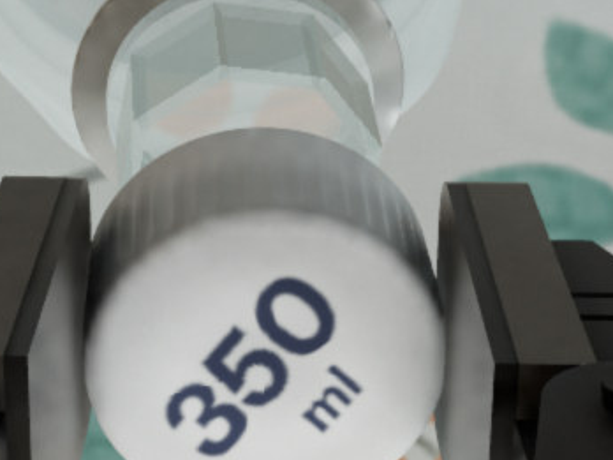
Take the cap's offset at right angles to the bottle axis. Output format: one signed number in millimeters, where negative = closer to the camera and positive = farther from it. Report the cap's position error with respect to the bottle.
2.6
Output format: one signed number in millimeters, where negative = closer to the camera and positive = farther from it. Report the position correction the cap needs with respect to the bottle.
-2.6
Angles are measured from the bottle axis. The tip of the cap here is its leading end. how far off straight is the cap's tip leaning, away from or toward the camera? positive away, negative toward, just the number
+7°
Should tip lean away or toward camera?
toward
